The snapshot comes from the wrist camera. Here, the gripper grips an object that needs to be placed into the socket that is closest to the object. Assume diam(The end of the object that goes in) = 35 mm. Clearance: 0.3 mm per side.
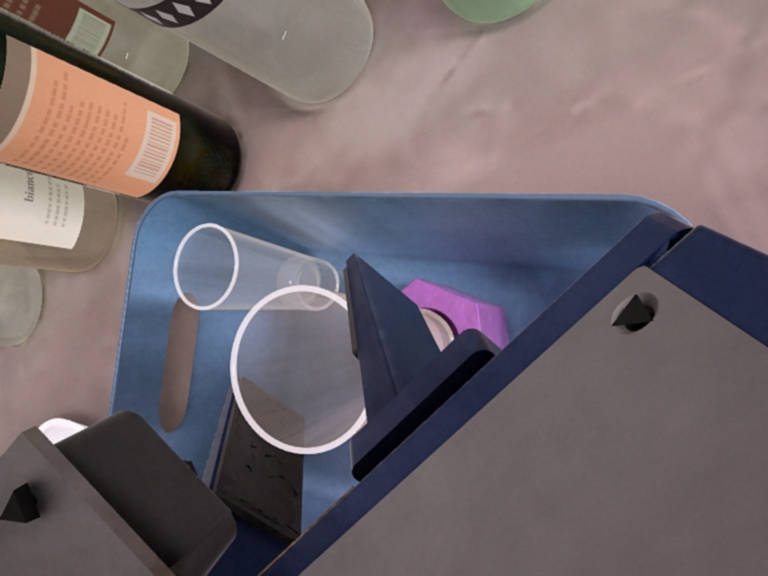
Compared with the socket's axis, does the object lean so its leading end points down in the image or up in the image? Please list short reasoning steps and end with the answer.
Leading end at [418, 346]
50 mm back along its center line: [375, 354]
If it were straight, that would be at [361, 347]
The difference has a component of 7.5 px down in the image
At about 2.77 px/mm, that's 7.5 / 2.77 = 2.7 mm
Its back end leans asin(2.7 / 50) = 3° that way, so its leading end points up in the image
=> Up
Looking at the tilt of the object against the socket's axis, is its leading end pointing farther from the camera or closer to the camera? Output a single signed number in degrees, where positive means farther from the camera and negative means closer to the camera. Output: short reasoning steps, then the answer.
Leading end at [418, 346]
50 mm back along its center line: [375, 354]
If it were straight, that would be at [361, 347]
The difference has a component of 13.6 px closer to the camera
At about 2.39 px/mm, that's 13.6 / 2.39 = 5.7 mm
Its back end leans asin(5.7 / 50) = 7° that way, so its leading end points farther from the camera
=> 7
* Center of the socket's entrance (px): [423, 346]
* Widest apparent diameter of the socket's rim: 79 px
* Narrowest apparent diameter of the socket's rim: 72 px
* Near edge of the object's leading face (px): [455, 346]
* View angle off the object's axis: 18°
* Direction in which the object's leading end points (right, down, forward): [0.37, 0.04, 0.93]
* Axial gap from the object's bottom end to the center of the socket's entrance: 4.8 mm
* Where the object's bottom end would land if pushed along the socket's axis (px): [423, 346]
